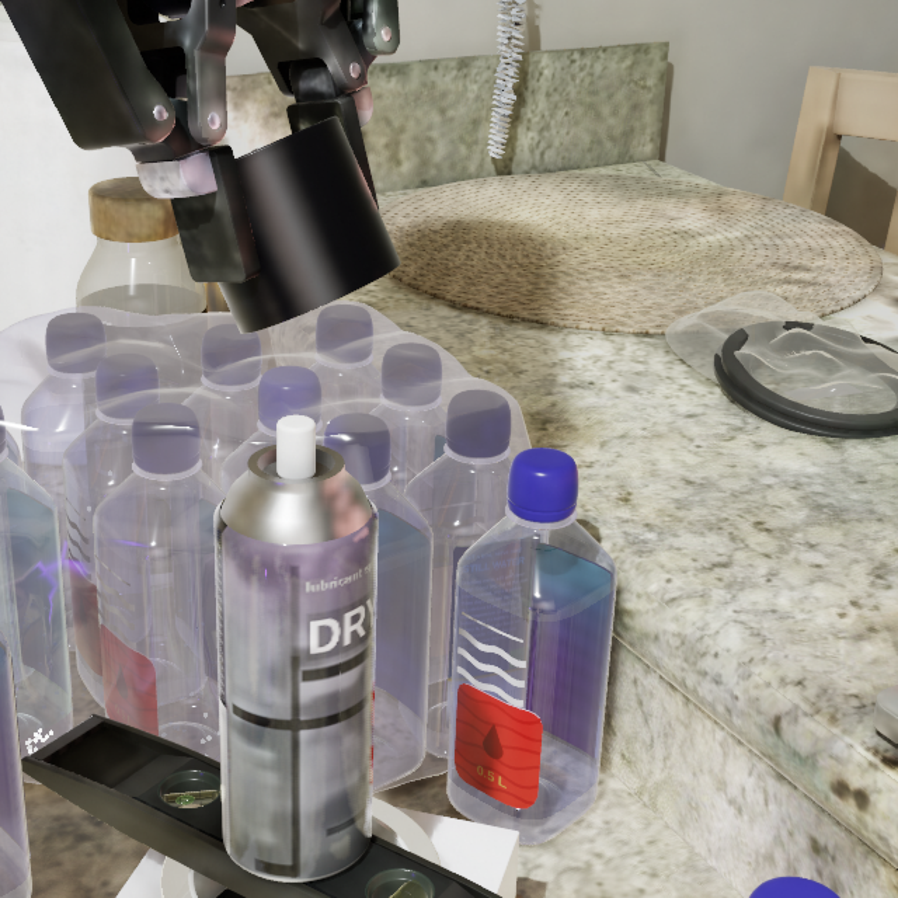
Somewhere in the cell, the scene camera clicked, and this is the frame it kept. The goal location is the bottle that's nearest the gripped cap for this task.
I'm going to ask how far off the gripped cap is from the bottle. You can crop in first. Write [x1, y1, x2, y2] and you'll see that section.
[130, 150, 460, 480]
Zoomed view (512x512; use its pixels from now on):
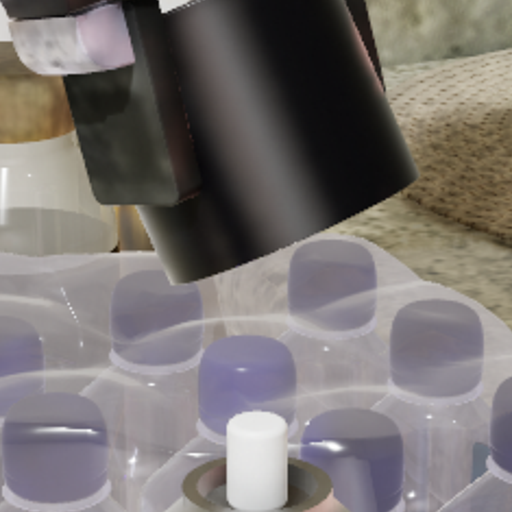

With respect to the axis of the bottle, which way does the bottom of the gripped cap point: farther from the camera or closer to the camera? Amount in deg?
closer, 14°

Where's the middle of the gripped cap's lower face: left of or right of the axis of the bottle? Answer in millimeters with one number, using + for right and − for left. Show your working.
Bottom at [295, 229], bottle at [257, 421]
Gap along the axis ≈ 40.9 mm
Pushed straight on, it lands at [295, 426]
Its miss has a component of 38.4 px right
Scale that way ≈ 5.1 px/mm
Offset = 38.4 / 5.1 = 7.5 mm
Final answer: +7.5

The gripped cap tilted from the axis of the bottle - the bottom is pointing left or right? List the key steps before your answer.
Bottom at [295, 229]
30 mm back along its center line: [230, 82]
If it were straight, that would be at [296, 75]
The difference has a component of 66.2 px left
At about 5.41 px/mm, that's 66.2 / 5.41 = 12.2 mm
Its back end leans asin(12.2 / 30) = 24° that way, so its bottom points right
Final answer: right

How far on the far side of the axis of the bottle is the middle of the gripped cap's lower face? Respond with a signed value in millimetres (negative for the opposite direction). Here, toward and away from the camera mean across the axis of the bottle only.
-2.5

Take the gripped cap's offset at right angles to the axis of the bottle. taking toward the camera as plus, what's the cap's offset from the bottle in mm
+2.5 mm
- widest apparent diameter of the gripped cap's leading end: 271 px
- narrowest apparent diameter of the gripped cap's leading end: 25 px
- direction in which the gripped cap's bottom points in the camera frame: [0.39, 0.90, 0.21]
